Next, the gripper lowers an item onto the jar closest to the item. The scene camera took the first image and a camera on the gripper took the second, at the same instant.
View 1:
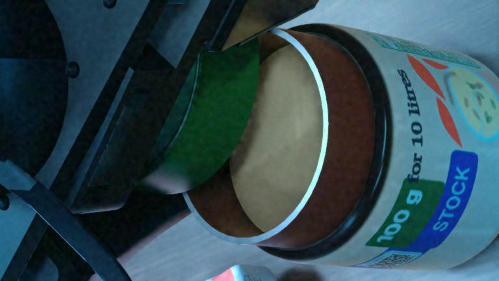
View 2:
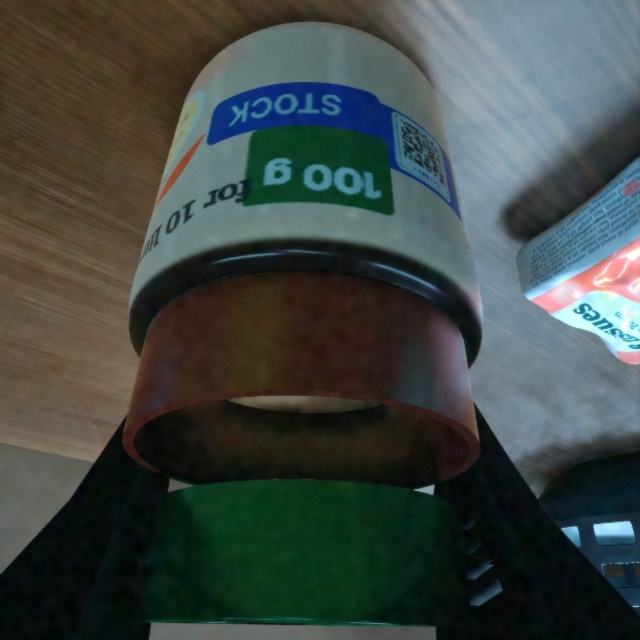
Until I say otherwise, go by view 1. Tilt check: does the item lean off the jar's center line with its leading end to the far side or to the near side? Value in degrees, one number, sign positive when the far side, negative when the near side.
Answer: -0.4

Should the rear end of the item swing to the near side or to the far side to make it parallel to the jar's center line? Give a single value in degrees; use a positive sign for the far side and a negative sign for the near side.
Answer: -0.4

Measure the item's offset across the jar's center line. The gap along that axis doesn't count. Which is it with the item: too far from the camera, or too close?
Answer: Too far from the camera, 29.0 mm.

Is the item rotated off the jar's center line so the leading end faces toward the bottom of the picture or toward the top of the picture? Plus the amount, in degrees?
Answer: 0.0 deg
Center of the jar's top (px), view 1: x=247, y=134
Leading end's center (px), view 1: x=175, y=73
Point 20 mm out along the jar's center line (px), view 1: x=193, y=126
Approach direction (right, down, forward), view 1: [0.71, 0.10, 0.69]
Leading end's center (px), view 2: x=304, y=516
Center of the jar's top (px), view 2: x=302, y=460
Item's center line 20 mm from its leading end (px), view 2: x=302, y=621
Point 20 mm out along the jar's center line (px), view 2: x=297, y=592
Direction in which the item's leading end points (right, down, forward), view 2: [0.01, -0.85, 0.52]
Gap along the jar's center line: 3.2 mm
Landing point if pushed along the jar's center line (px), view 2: x=305, y=501
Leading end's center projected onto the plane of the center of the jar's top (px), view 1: x=184, y=75
